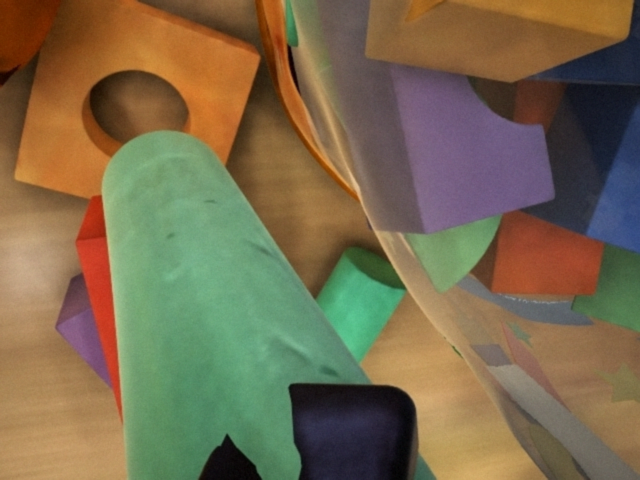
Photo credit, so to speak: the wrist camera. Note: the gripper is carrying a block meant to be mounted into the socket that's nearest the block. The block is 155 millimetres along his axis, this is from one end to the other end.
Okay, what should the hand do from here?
Tilt the block's rear end 8° left and 4° away from the camera, pivoting on its leading end. Move the block 1.2 cm left and 0.2 cm toward the camera. Then slide it straight in.
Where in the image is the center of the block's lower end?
(166, 189)
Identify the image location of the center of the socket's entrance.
(137, 120)
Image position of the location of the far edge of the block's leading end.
(158, 244)
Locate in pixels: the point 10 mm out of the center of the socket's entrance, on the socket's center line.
(135, 128)
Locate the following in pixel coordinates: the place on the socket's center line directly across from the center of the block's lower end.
(125, 175)
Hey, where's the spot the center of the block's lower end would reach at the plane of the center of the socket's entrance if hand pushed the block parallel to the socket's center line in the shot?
(168, 132)
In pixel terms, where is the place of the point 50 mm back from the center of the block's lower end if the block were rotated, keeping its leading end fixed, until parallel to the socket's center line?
(161, 273)
